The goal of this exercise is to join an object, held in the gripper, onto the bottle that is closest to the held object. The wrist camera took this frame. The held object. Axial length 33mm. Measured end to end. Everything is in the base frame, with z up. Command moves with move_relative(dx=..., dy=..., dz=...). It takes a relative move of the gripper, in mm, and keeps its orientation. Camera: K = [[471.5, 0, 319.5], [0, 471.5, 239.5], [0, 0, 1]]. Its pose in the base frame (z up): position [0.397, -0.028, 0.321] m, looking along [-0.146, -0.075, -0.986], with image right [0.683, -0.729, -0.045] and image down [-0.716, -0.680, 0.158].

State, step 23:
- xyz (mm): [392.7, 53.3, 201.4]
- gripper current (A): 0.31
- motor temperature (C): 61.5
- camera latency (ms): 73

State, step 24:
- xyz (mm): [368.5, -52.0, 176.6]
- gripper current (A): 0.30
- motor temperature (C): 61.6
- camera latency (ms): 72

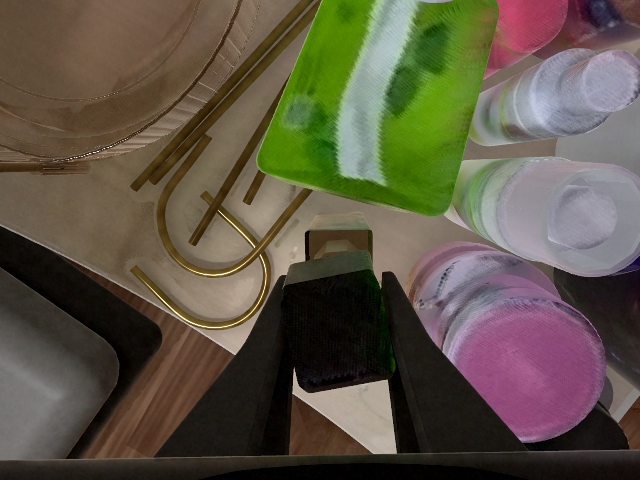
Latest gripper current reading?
0.30 A

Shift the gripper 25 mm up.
move_relative(dx=0.0, dy=0.0, dz=25.0)

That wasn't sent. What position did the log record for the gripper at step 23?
[392.7, 53.3, 201.4]

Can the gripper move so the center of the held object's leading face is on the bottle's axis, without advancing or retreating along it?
move_relative(dx=-0.1, dy=-0.3, dz=0.0)
